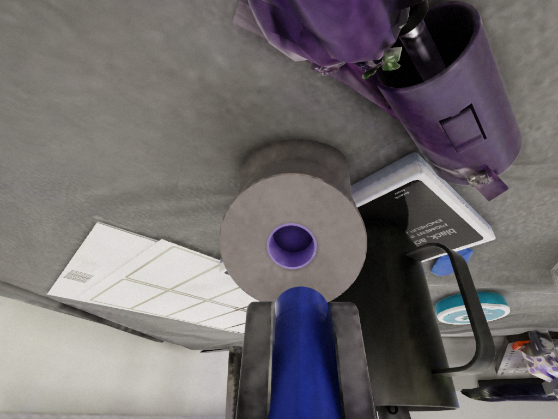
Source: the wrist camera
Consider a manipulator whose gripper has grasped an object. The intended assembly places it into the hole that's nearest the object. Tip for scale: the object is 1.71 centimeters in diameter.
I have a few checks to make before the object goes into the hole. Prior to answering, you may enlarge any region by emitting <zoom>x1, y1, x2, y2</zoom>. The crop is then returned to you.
<zoom>130, 109, 440, 419</zoom>
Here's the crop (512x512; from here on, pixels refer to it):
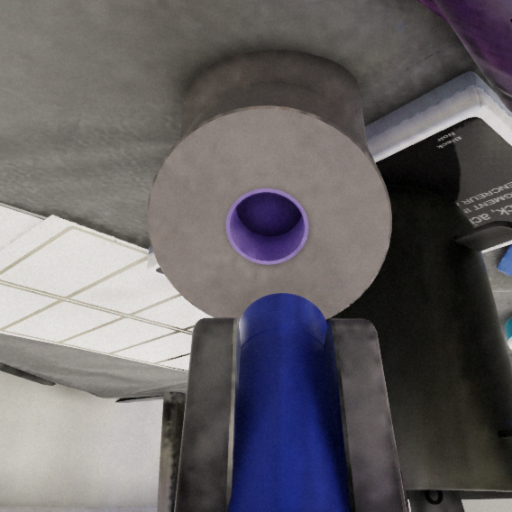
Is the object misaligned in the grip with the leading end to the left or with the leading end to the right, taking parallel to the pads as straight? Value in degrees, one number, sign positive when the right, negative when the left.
+2
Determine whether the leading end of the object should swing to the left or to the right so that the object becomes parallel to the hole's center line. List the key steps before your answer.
Leading end at (282, 331)
30 mm back along its center line: (285, 462)
If it were straight, that would be at (278, 462)
The difference has a component of 6.4 px to the right
At about 7.34 px/mm, that's 6.4 / 7.34 = 0.9 mm
Its rear end leans asin(0.9 / 30) = 2° that way, so its leading end points to the left
Final answer: Right
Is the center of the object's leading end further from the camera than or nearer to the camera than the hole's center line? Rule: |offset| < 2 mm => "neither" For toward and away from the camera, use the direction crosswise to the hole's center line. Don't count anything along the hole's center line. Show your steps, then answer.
Leading end at (282, 331), hole at (266, 227)
Gap along the axis ≈ 40.4 mm
Pushed straight in, it lands at (285, 239)
Its miss has a component of 10.7 px further from the camera
Scale that way ≈ 3.48 px/mm
Offset = 10.7 / 3.48 = 3.1 mm
Final answer: Further
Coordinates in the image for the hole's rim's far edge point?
(264, 260)
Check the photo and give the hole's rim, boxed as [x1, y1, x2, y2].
[229, 192, 304, 260]
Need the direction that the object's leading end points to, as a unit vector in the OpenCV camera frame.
[0.06, -0.30, 0.95]
